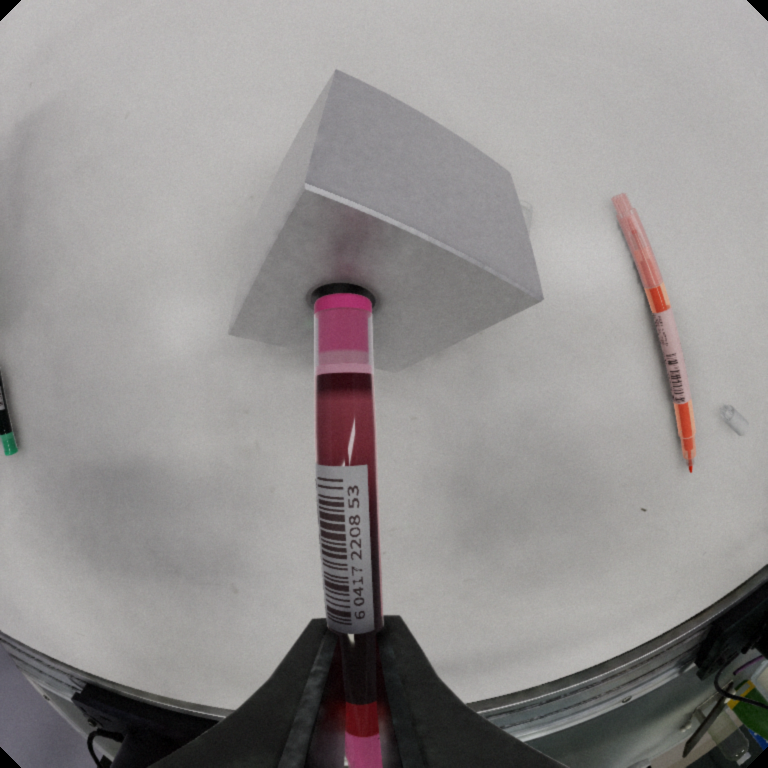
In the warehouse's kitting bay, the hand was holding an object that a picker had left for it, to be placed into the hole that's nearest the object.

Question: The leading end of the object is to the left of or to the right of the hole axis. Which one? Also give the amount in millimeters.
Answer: 0.0 mm
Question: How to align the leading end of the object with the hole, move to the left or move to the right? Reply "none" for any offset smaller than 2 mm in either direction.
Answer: none
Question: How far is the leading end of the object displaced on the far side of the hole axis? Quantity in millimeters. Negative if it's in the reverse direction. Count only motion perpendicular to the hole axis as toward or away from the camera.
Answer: -4.4
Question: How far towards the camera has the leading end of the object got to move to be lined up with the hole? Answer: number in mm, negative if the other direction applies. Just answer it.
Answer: -4.4
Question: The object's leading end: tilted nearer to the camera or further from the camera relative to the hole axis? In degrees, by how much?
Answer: Nearer, 14 degrees
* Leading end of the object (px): (343, 300)
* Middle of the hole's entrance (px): (342, 301)
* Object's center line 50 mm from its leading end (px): (352, 586)
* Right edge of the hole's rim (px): (375, 303)
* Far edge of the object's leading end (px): (341, 308)
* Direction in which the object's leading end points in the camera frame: [-0.03, -1.00, 0.07]
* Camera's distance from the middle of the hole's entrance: 6.8 cm
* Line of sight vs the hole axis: 59 degrees
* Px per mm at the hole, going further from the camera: 2.8
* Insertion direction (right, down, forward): [0.01, -0.95, 0.31]
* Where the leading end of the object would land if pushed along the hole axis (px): (343, 288)
